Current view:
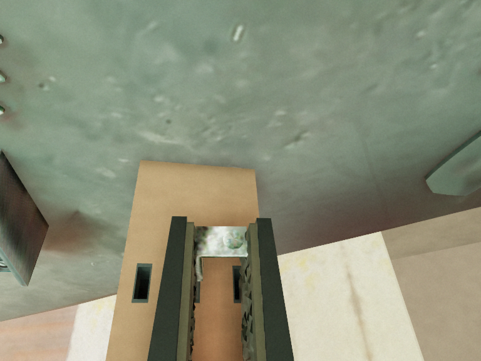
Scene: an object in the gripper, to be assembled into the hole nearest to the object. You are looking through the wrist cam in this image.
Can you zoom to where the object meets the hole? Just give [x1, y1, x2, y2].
[130, 220, 240, 330]
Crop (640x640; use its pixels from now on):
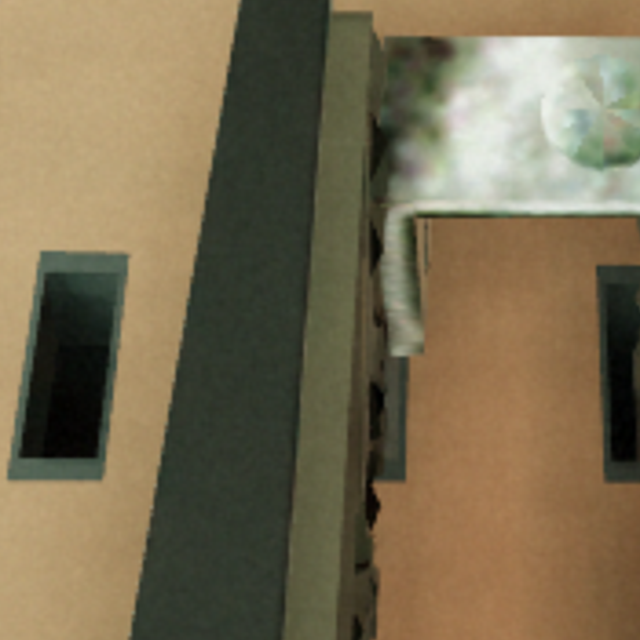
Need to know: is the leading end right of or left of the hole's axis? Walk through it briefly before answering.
Leading end at [412, 287], hole at [364, 366]
Gap along the axis ≈ 14.3 mm
Pushed straight in, it lands at [391, 368]
Its miss has a component of 26.7 px right
Scale that way ≈ 15.68 px/mm
Offset = 26.7 / 15.68 = 1.7 mm
=> Right
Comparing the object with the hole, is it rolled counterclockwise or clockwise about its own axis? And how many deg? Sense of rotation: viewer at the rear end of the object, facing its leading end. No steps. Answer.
1 degree clockwise
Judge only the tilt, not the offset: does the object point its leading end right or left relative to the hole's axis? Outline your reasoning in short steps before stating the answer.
Leading end at [412, 287]
20 mm back along its center line: [399, 135]
If it were straight, that would be at [449, 140]
The difference has a component of 49.6 px left
At about 20.29 px/mm, that's 49.6 / 20.29 = 2.4 mm
Its rear end leans asin(2.4 / 20) = 7° that way, so its leading end points right
=> Right
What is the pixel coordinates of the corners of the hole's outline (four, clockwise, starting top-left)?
[332, 277], [402, 279], [397, 459], [323, 459]
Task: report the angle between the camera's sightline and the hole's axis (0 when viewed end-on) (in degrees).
19
